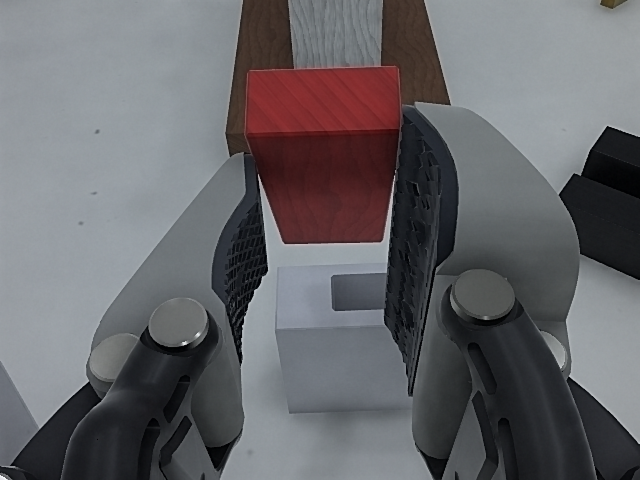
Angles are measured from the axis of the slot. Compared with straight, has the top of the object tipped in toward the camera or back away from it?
It has tipped 21 degrees in toward the camera.
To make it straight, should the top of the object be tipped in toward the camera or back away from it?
It should be tipped 21 degrees back away from the camera.
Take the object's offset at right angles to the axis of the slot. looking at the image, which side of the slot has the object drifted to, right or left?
left
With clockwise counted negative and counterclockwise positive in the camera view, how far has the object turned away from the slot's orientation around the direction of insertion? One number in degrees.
-2°
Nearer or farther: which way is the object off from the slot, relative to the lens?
Nearer
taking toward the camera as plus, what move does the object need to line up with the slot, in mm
-3 mm
